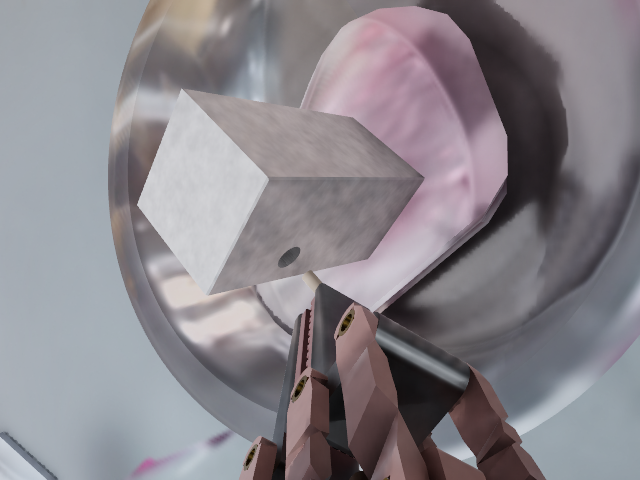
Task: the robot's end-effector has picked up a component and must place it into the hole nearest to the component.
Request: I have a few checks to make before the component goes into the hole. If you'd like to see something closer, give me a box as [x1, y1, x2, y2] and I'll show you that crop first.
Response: [250, 220, 350, 320]
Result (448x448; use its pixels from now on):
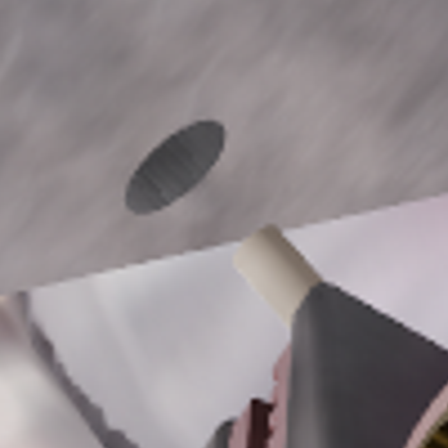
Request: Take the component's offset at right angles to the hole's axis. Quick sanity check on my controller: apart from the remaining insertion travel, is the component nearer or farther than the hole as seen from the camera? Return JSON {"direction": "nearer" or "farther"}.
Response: {"direction": "farther"}
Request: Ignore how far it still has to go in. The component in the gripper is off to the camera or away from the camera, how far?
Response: Away from the camera, 9 mm.
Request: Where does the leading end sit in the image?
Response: (255, 246)
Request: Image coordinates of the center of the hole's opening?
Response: (175, 167)
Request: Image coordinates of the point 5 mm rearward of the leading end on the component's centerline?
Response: (292, 288)
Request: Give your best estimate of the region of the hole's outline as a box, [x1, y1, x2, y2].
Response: [125, 119, 226, 213]
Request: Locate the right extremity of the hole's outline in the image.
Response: (223, 125)
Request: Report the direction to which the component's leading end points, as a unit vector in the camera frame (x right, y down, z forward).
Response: [-0.62, -0.66, 0.41]
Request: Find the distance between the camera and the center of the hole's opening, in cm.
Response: 18.0 cm
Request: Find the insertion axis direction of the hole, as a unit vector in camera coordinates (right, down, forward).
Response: [-0.63, -0.65, 0.42]
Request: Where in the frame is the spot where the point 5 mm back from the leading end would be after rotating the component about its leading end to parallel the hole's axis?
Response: (293, 288)
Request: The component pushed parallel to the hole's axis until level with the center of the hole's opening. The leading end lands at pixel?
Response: (211, 197)
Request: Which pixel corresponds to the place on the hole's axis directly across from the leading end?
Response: (221, 217)
